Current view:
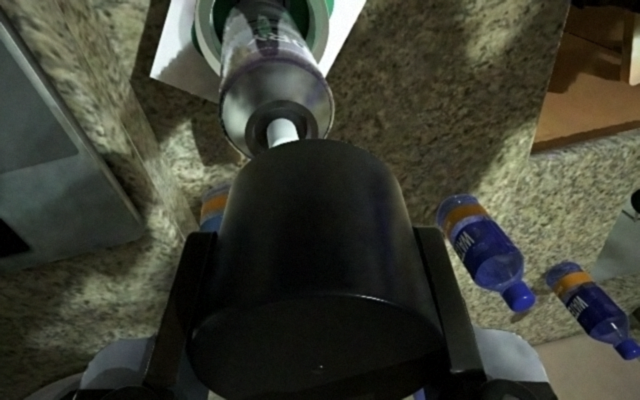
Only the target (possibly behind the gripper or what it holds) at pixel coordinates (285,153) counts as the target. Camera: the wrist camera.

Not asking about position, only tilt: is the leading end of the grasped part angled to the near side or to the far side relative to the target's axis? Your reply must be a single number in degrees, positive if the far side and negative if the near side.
-0.6

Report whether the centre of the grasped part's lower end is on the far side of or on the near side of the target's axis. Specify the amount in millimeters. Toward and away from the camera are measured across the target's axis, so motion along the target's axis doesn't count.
1.0 mm to the near side

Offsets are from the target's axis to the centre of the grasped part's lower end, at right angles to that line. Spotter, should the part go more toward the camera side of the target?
No

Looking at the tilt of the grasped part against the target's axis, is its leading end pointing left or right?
right

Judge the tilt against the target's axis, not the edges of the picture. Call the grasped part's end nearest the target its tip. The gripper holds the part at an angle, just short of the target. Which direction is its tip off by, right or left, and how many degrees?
Right, 9.6 degrees
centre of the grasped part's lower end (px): (315, 212)
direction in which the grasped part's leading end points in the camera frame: [-0.02, -0.65, 0.76]
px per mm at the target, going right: 2.7
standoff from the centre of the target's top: 37.8 mm
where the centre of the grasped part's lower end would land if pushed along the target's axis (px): (298, 147)
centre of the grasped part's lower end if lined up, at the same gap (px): (299, 219)
